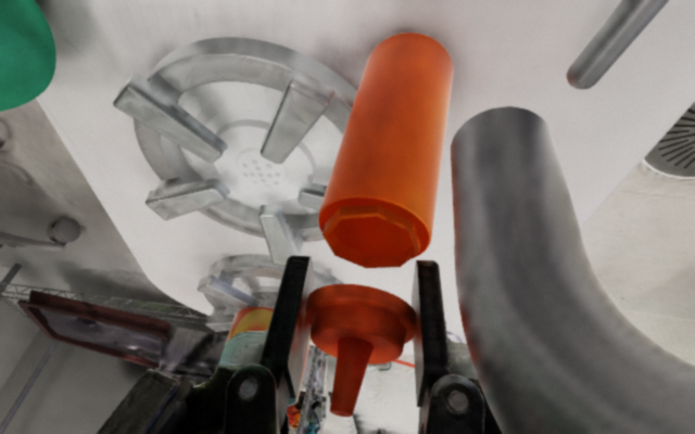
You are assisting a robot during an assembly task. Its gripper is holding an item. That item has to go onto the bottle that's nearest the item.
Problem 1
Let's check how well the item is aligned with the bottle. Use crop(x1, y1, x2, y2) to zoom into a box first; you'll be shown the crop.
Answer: crop(180, 104, 510, 434)
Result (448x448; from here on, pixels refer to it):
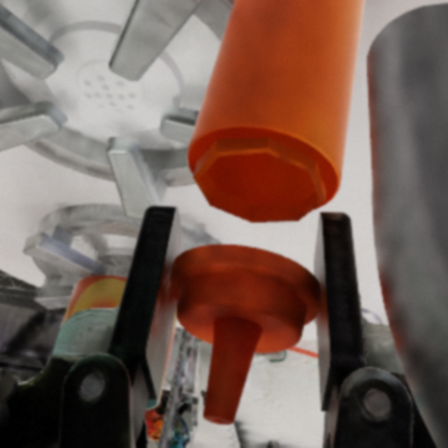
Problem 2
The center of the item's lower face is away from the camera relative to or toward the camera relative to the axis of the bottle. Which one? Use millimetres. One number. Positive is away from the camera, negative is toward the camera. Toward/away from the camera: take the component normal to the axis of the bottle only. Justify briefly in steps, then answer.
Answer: Leading end at [245, 280], bottle at [258, 189]
Gap along the axis ≈ 13.4 mm
Pushed straight on, it lands at [253, 230]
Its miss has a component of 41.5 px away from the camera
Scale that way ≈ 2.28 px/mm
Offset = 41.5 / 2.28 = 18.2 mm
Answer: 18.2
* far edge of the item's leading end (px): [241, 311]
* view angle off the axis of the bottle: 56 deg
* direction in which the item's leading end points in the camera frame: [0.15, -0.77, 0.62]
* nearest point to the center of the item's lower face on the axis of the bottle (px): [250, 242]
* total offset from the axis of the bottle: 18.2 mm
